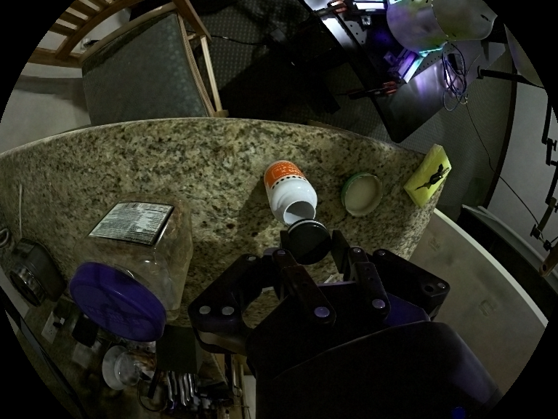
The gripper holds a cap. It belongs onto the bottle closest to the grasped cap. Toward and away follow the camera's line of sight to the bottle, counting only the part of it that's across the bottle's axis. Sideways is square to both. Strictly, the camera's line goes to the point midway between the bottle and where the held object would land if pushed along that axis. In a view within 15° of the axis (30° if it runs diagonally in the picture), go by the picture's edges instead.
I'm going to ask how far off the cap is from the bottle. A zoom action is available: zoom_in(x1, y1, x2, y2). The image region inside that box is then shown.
zoom_in(260, 160, 360, 260)
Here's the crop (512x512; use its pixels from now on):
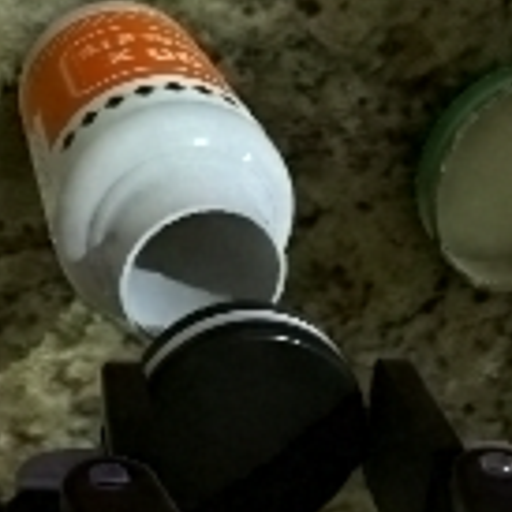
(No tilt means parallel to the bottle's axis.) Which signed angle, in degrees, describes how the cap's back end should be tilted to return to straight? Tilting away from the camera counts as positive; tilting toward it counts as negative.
+14°
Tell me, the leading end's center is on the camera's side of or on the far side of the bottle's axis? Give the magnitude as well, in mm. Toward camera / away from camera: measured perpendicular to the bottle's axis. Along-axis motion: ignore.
far side, 14 mm
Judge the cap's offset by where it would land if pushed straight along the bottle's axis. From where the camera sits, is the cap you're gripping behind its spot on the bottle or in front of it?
Behind
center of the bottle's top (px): (204, 281)
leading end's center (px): (237, 405)
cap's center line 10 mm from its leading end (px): (247, 430)
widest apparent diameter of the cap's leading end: 226 px
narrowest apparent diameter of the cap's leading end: 199 px
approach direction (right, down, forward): [-0.16, -0.49, 0.86]
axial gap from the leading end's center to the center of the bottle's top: 19 mm
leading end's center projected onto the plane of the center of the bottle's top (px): (210, 344)
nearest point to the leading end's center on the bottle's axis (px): (232, 339)
